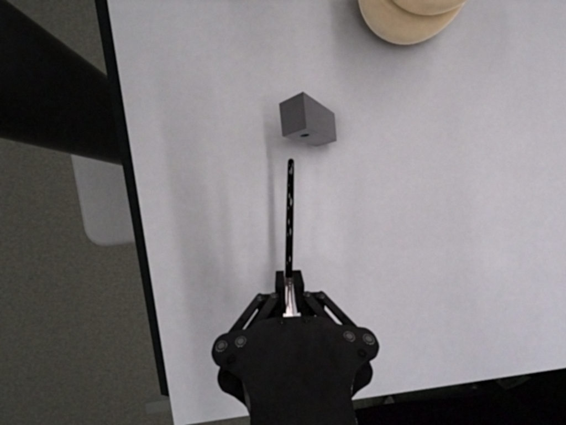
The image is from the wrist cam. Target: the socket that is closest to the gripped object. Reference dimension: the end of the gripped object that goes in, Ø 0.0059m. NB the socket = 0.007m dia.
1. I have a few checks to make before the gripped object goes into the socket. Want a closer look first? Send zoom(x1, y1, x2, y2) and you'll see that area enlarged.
zoom(230, 100, 330, 200)
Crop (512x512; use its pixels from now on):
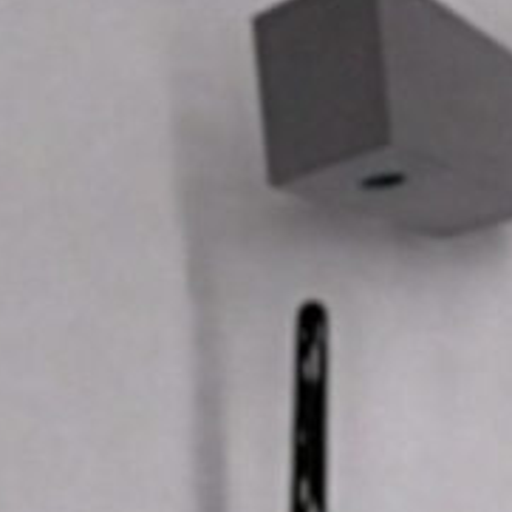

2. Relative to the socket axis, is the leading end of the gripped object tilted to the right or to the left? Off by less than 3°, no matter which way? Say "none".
Right

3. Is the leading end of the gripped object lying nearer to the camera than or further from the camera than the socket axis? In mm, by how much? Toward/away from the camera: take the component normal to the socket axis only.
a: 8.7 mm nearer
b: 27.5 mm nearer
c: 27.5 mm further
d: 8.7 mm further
a

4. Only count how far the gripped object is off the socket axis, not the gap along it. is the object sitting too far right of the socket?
no

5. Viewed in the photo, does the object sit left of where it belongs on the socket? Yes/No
Yes

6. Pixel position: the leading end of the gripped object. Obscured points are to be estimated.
(312, 299)

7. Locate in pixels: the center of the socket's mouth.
(383, 181)

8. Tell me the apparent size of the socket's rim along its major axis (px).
43 px

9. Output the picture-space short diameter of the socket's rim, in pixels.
13 px

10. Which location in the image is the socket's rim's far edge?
(382, 187)

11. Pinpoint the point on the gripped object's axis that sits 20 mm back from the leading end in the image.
(310, 426)

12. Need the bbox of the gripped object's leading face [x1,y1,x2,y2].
[297, 296, 327, 302]

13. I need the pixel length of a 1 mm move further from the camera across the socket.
1.9

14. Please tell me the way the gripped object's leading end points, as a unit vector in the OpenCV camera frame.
[0.01, -1.00, -0.09]

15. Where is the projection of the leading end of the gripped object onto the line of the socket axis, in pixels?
(394, 299)

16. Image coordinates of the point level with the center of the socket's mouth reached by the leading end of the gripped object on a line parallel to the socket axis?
(300, 175)
